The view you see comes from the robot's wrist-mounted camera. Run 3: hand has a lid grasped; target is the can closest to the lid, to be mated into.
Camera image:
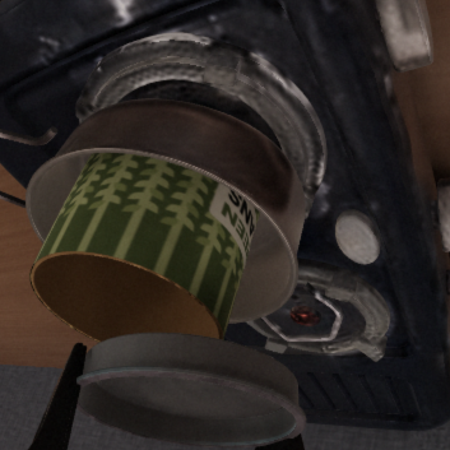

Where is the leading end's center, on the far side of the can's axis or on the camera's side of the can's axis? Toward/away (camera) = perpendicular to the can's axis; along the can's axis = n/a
Camera's side
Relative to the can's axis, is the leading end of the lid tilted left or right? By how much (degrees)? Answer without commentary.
Left, 9.2 deg
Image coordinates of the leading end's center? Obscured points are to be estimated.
(190, 379)
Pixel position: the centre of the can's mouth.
(124, 313)
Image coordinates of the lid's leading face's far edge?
(173, 408)
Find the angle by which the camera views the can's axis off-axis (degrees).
65.9 deg
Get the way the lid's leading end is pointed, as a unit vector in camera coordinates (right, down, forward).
[0.11, -0.92, 0.38]
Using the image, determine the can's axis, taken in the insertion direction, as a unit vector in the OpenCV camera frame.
[0.27, -0.88, 0.38]
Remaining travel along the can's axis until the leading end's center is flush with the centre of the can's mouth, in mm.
17.5 mm
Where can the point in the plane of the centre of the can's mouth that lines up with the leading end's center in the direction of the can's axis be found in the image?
(208, 324)
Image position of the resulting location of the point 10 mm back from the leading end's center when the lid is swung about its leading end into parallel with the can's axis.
(179, 413)
